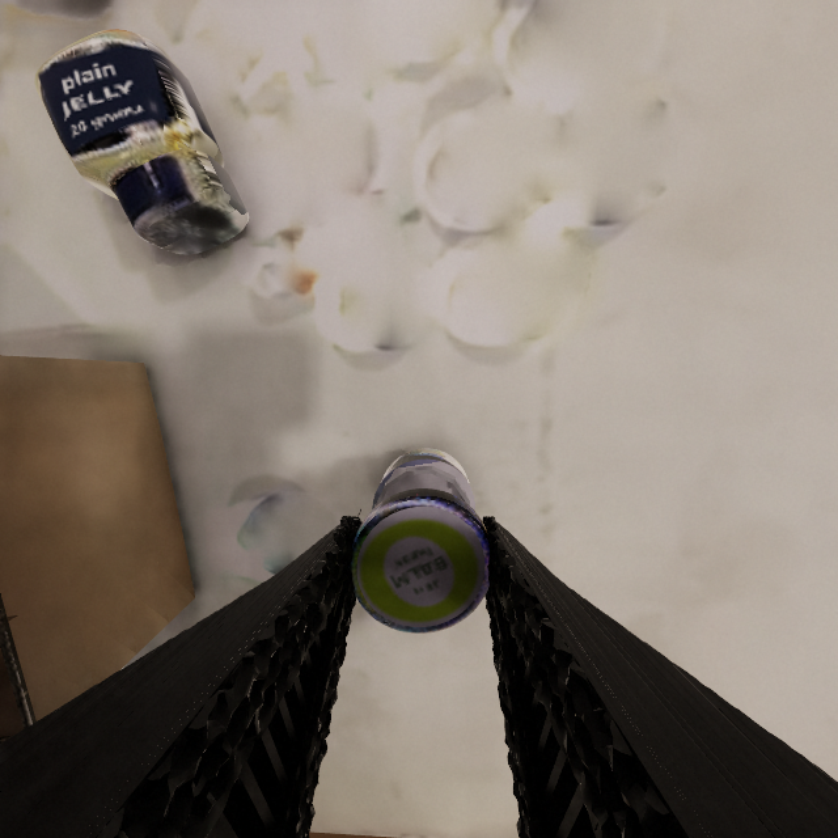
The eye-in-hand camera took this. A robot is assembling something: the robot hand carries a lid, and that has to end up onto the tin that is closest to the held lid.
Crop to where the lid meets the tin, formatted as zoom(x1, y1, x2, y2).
zoom(330, 400, 560, 630)
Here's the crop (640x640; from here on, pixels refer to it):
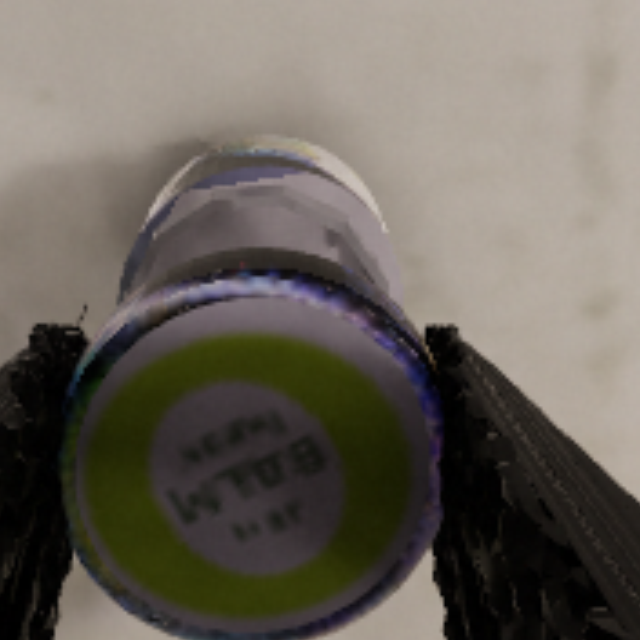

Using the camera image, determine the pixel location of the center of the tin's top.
[257, 325]

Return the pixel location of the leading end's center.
[252, 432]

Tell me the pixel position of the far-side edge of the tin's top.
[252, 450]

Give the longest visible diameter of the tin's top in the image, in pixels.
268 px

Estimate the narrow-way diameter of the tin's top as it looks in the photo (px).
250 px

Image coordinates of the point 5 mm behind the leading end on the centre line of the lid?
[250, 460]

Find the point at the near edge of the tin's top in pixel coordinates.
[263, 193]

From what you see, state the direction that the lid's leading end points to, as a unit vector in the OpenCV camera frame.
[0.03, -0.12, 0.99]

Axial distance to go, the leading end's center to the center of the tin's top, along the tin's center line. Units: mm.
20 mm

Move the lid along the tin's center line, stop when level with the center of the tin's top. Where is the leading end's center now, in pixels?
[256, 342]

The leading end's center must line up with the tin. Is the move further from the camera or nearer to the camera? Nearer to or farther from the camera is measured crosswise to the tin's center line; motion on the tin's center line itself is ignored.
nearer

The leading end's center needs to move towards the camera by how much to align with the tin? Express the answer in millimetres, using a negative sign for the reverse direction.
2
